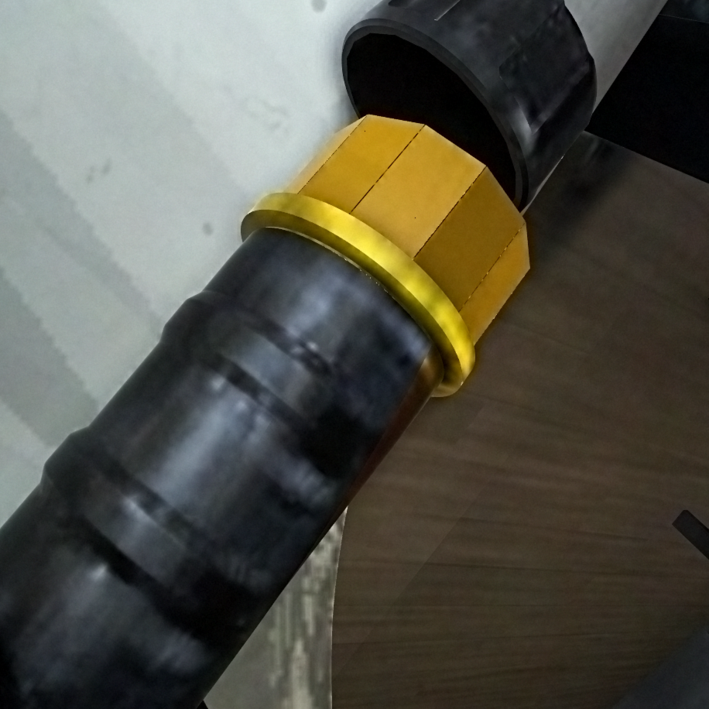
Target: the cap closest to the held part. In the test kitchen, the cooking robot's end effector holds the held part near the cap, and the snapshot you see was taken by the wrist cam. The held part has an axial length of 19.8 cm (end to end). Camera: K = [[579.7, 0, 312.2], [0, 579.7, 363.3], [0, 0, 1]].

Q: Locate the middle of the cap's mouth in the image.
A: (426, 134)

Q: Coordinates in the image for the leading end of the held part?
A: (423, 215)

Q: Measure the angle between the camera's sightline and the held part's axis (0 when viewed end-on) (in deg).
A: 59

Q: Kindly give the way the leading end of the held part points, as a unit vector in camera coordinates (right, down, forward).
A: [0.61, -0.76, 0.23]

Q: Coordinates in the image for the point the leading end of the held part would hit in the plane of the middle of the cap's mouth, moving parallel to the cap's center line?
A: (480, 156)

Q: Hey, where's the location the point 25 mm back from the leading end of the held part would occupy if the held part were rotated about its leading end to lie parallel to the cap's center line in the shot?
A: (335, 304)

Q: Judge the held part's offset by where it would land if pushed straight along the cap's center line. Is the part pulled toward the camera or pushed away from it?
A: pulled

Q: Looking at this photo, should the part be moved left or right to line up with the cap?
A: It should be moved left.

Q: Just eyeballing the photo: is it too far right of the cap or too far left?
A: It's too far right.

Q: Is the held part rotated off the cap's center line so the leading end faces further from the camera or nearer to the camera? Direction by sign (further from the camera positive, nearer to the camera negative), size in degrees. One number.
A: 11

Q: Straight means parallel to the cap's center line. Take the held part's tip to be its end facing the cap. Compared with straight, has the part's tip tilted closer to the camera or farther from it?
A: Farther from the camera.
